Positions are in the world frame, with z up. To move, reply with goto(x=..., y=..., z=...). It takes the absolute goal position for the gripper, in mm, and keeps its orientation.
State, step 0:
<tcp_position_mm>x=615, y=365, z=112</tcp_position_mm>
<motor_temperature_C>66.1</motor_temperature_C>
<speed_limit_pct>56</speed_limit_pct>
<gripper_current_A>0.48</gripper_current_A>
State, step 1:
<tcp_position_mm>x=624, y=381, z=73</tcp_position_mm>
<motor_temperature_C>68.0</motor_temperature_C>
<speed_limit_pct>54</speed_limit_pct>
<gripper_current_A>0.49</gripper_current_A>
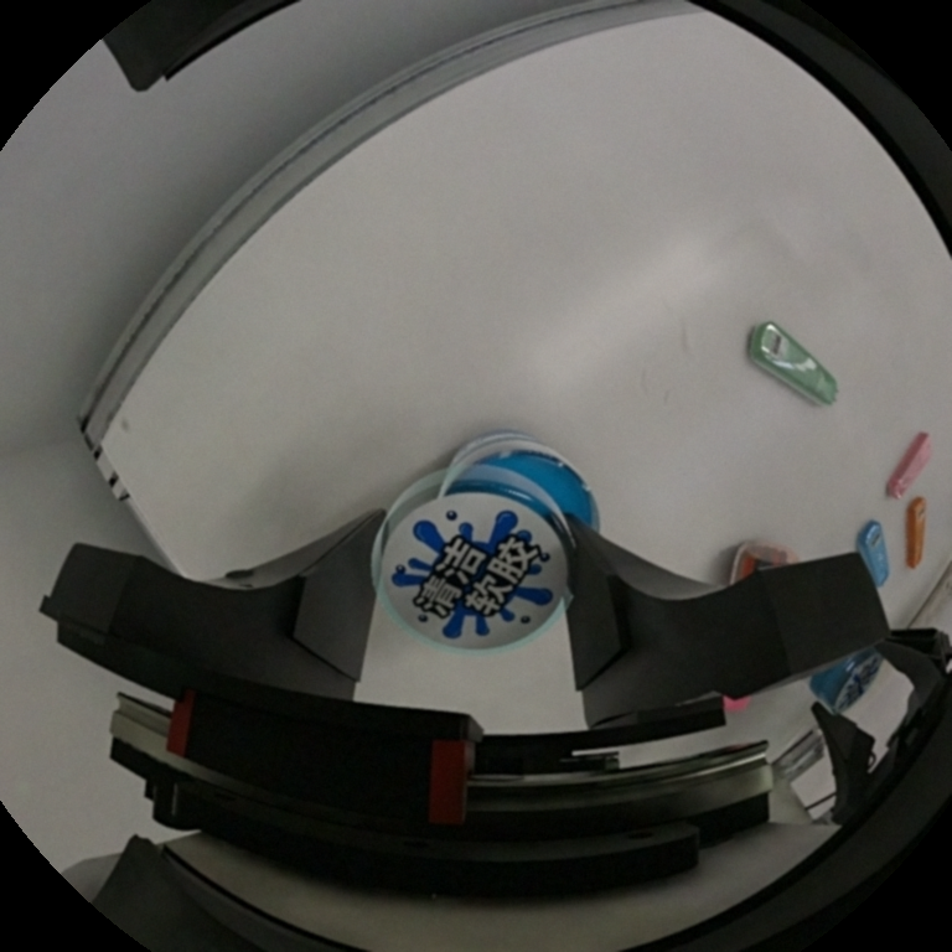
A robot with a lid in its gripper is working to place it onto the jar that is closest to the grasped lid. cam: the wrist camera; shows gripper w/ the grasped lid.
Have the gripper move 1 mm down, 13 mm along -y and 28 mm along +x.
goto(x=652, y=368, z=72)
